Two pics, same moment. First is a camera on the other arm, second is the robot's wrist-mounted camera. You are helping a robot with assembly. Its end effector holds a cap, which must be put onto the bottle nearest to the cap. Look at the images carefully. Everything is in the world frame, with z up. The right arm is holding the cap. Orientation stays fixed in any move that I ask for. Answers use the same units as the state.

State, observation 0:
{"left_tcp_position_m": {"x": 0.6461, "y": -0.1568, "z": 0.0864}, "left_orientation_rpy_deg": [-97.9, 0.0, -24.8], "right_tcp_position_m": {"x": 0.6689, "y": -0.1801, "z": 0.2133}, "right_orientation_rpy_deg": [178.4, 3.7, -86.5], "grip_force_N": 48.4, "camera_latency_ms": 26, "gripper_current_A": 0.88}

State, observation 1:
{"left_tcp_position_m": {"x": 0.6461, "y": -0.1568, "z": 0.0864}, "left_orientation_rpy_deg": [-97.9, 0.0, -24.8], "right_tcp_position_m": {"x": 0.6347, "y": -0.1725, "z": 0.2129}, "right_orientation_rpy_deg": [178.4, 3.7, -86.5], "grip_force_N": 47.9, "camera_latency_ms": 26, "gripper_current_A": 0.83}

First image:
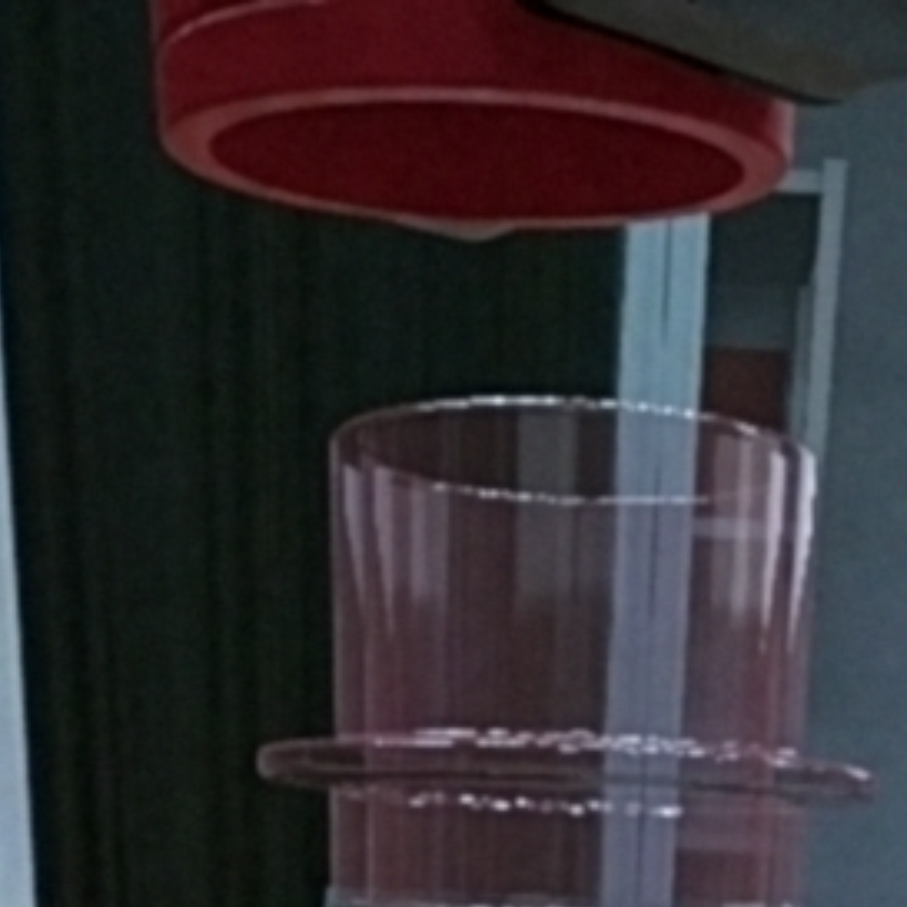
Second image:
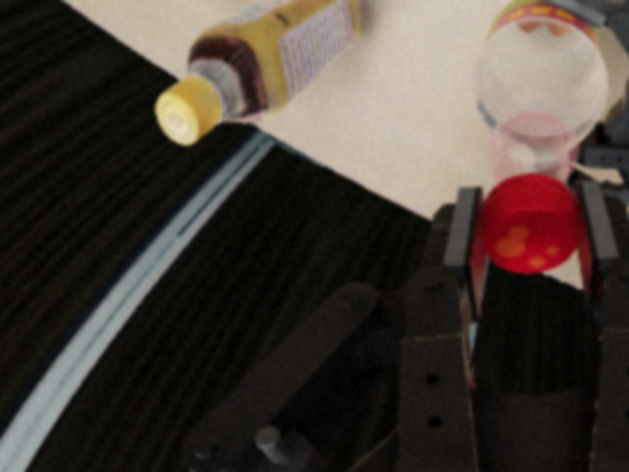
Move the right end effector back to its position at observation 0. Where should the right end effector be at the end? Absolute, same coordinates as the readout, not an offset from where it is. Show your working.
Now at {"x": 0.6347, "y": -0.1725, "z": 0.2129}
Move by {"x": 0.0342, "y": -0.0076, "z": 0.0004}
x: 0.6347 + 0.0342 = 0.6689
y: -0.1725 - 0.0076 = -0.1801
z: 0.2129 + 0.0004 = 0.2133
=> {"x": 0.6689, "y": -0.1801, "z": 0.2133}
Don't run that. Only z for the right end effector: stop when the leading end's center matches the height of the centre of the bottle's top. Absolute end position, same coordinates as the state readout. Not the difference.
{"x": 0.6347, "y": -0.1725, "z": 0.2021}
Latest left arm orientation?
[-97.9, 0.0, -24.8]
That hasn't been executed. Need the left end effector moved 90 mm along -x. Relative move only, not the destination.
{"x": -0.0900, "y": 0.0000, "z": 0.0000}
